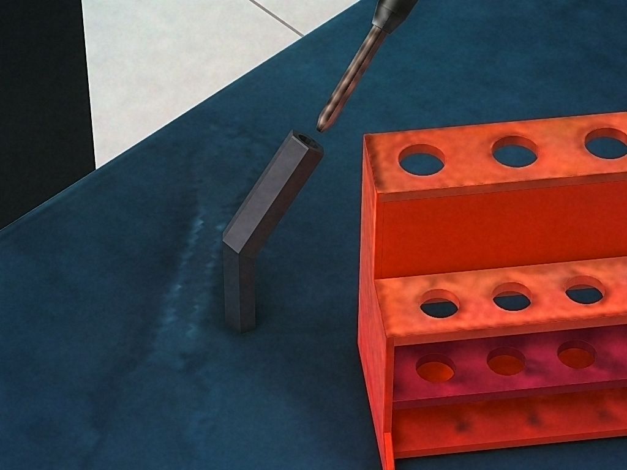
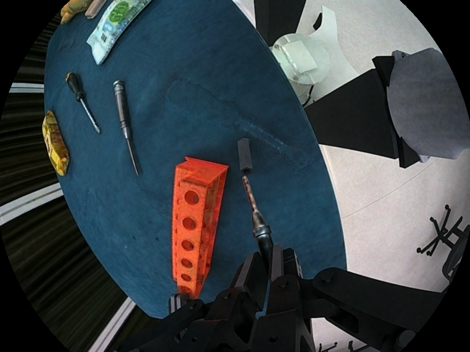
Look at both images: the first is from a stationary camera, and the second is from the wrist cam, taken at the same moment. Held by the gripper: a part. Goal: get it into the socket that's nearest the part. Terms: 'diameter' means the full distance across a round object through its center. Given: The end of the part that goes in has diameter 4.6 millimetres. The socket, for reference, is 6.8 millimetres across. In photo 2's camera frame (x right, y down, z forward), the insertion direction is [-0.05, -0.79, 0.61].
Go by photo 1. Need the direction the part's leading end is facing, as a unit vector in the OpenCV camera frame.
[-0.51, 0.85, 0.10]
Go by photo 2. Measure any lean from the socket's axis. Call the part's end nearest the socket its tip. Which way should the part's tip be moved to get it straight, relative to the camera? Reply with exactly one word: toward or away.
away
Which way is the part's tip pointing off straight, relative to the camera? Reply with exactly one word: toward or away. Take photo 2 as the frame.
toward
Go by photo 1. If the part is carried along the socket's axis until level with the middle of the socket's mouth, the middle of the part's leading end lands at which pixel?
(309, 145)
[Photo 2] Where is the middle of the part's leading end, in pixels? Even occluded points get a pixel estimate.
(243, 175)
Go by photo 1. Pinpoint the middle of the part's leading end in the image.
(319, 131)
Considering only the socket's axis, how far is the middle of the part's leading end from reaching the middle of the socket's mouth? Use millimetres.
5 mm
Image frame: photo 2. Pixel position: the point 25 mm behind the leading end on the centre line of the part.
(252, 201)
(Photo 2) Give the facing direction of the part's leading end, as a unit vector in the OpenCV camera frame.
[-0.23, -0.81, 0.54]
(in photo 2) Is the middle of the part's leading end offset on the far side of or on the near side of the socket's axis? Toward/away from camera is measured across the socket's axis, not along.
near side
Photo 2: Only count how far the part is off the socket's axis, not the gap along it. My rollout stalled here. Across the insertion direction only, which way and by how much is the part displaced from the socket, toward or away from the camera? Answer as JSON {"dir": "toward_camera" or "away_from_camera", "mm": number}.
{"dir": "toward_camera", "mm": 1}
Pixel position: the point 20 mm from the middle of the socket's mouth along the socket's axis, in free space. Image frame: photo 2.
(249, 190)
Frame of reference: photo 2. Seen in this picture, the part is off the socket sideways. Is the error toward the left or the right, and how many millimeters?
Toward the left, 3 mm
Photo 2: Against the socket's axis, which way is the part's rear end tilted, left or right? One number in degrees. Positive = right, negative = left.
10
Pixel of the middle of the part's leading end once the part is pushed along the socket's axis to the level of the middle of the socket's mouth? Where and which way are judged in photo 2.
(243, 171)
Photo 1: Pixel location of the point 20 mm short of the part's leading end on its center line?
(355, 71)
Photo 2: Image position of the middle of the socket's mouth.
(246, 171)
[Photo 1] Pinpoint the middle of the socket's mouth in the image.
(308, 141)
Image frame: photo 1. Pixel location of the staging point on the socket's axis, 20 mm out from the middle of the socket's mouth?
(346, 85)
